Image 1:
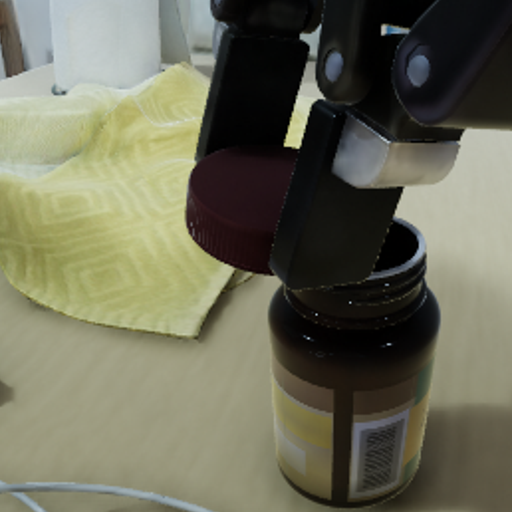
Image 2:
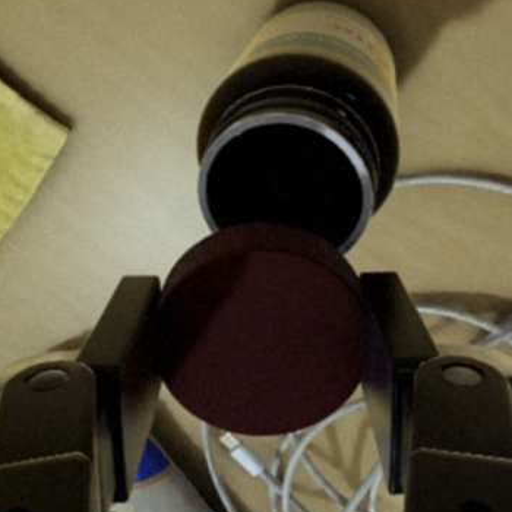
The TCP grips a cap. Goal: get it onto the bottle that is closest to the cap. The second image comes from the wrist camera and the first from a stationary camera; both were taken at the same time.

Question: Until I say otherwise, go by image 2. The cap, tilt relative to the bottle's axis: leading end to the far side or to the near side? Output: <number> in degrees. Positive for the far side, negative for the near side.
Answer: 6.0

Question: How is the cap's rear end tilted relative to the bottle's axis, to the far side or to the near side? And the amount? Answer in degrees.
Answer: near side, 6.0°

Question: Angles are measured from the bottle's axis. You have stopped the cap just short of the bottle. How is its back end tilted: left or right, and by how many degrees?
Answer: Right, 7.5°

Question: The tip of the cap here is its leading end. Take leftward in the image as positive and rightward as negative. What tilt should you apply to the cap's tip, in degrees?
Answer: -7.5°
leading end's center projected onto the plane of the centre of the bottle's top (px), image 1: (274, 256)
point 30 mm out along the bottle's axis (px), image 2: (257, 284)
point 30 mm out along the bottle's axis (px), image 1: (359, 127)
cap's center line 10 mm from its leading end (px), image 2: (262, 347)
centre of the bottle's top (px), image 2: (283, 197)
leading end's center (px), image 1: (273, 221)
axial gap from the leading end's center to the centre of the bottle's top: 9.5 mm
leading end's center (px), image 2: (262, 316)
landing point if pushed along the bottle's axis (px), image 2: (270, 288)
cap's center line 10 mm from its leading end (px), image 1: (277, 185)
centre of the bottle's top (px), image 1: (356, 240)

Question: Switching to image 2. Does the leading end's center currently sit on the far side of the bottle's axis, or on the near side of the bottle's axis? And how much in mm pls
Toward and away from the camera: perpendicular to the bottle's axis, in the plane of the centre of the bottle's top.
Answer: far side, 21.7 mm

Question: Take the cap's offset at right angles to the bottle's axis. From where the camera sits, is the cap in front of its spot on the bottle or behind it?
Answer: behind
